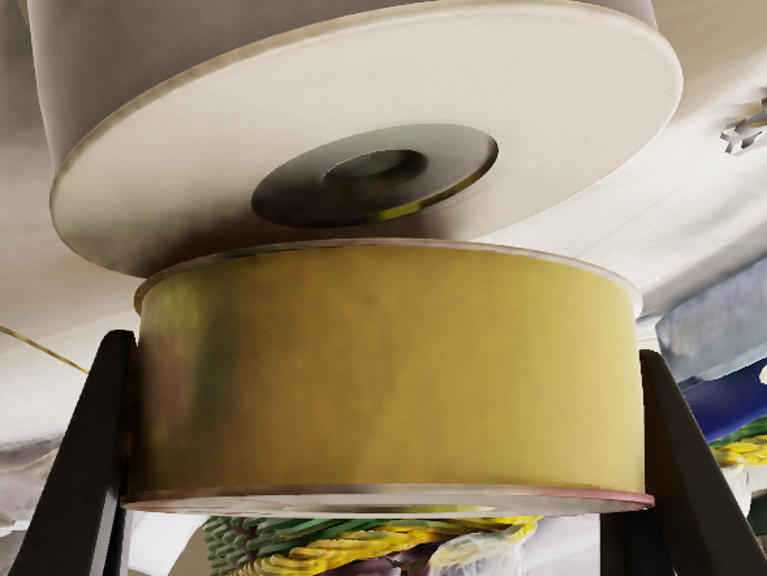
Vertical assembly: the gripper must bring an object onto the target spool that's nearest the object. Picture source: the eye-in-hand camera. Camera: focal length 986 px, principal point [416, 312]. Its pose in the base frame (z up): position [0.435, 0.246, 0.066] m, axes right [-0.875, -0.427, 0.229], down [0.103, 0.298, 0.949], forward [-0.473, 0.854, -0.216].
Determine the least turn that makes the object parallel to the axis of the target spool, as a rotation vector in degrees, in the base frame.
[5, -12, 0]
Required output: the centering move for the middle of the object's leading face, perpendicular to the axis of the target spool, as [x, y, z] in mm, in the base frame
[12.1, -27.6, 0.0]
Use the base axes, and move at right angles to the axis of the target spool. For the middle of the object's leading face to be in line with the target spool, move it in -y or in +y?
-y
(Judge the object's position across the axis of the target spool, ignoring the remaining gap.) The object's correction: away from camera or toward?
Toward the camera.
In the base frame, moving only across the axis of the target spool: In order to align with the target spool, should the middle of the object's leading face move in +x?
Yes
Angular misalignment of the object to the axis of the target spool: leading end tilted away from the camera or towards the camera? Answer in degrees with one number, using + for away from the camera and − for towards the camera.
1
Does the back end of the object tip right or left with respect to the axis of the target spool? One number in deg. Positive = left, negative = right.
13
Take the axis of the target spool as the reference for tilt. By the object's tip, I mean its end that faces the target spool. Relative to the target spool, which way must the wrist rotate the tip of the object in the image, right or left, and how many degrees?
Left, 13 degrees
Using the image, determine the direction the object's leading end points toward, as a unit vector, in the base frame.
[-0.21, -0.08, -0.97]
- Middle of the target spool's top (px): [376, 181]
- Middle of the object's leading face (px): [389, 314]
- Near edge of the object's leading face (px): [370, 237]
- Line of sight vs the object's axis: 76 deg
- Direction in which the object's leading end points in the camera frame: [0.00, -0.97, 0.24]
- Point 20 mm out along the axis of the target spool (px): [417, 353]
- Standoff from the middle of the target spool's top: 8.4 mm
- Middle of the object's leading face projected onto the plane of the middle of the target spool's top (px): [376, 258]
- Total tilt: 13 deg
